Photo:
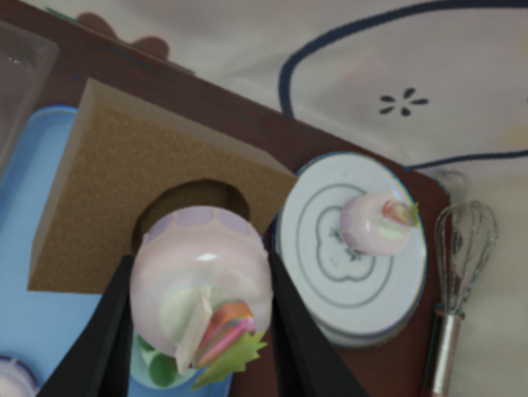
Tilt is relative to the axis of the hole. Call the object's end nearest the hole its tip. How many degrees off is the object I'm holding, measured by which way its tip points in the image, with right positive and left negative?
16°

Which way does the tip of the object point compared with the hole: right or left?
Right

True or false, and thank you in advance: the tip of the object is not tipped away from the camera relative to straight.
False

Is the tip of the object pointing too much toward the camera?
No

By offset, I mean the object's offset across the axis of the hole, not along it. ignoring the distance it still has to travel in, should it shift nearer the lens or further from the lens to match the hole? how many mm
nearer the lens, 7.1 mm

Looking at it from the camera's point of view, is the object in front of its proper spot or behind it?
behind

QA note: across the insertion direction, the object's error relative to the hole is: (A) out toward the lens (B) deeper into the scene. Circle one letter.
B

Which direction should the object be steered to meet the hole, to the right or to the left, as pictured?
It should be steered to the right.

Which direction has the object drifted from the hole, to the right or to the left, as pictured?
It has drifted to the left.

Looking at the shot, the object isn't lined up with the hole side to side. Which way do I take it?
Right
